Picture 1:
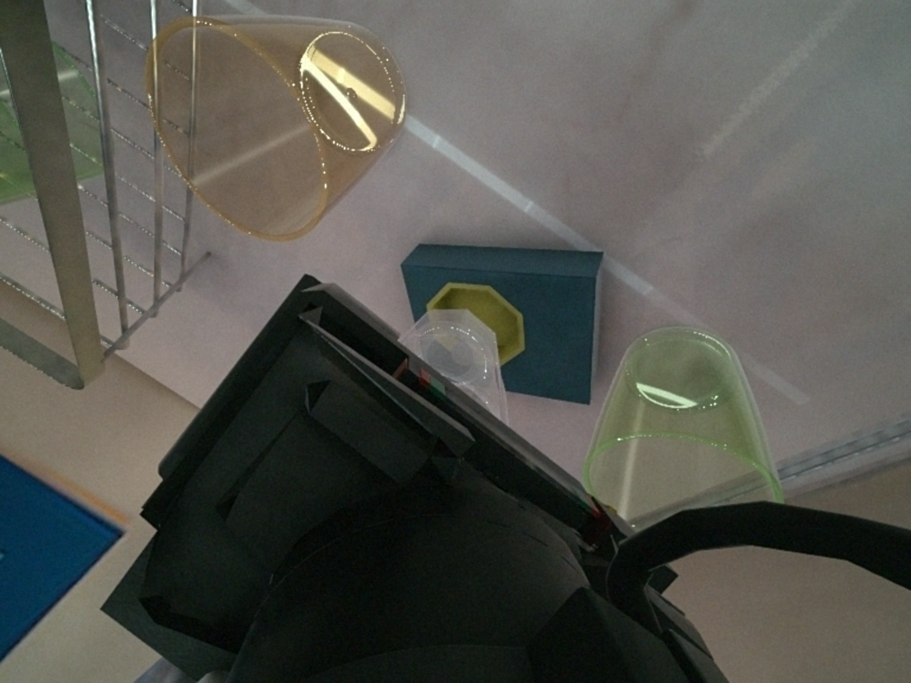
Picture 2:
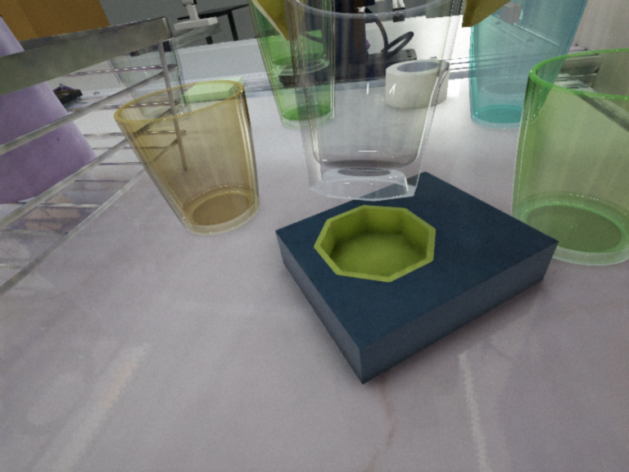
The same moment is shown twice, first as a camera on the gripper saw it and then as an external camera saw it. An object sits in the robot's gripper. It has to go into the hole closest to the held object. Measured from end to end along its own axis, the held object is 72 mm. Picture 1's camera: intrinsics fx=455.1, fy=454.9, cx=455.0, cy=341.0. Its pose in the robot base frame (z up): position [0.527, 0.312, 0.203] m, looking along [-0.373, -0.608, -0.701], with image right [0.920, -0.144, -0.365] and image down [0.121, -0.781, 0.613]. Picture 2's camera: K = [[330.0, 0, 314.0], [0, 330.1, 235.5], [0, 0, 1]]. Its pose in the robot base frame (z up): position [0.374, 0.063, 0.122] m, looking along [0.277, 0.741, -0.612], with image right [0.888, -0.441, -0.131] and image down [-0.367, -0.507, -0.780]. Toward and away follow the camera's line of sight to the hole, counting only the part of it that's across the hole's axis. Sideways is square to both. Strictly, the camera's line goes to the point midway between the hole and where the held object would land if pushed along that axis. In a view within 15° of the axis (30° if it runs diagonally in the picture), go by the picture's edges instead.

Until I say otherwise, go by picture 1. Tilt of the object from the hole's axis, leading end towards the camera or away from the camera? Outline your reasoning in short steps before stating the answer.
If it were straight, the object would be seen about 47° from end-on
It's seen about 29° from end-on
Its back end leans 47 - 29 = 18° towards the camera, so its leading end points away from the camera
Answer: Away
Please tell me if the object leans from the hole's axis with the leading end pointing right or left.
Left
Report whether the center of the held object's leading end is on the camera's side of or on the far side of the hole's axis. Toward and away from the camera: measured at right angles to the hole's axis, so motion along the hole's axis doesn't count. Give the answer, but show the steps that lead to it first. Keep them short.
Picture 1: leading end at [452, 350], hole at [474, 327]
Picture 2: leading end at [363, 188], hole at [374, 237]
Let g be the gap along the axis, d the offset away from picture 1's camera, and s the offset to the right in picture 1
s ≈ -4.2 mm
In picture 1 it looks 15.6 mm out along the axis: 0.68 g + 0.73 d + 0.01 s = 15.6
In picture 2 it looks 21.9 mm out along the axis: 0.78 g - 0.63 d + 0.03 s = 21.9
Solving: g = 26.0 mm, d = -2.8 mm
Answer: Camera's side
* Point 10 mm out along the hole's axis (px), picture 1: [468, 338]
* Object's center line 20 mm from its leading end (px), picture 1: [445, 369]
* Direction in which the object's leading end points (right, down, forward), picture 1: [0.15, -0.43, 0.89]
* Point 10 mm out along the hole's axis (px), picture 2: [373, 221]
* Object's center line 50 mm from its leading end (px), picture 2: [369, 59]
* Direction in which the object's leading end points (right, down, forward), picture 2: [0.00, 0.94, 0.34]
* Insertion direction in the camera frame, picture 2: [0.13, 0.78, 0.61]
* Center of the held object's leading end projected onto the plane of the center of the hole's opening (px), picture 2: [365, 234]
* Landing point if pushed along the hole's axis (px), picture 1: [470, 319]
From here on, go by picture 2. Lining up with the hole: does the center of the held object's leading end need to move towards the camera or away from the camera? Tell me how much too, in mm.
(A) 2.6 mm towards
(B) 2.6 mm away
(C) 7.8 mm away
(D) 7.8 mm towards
A
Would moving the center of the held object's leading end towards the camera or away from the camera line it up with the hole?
Towards
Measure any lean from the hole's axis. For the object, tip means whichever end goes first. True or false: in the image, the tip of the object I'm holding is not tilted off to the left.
False
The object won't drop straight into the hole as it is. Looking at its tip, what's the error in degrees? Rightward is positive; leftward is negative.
-5°
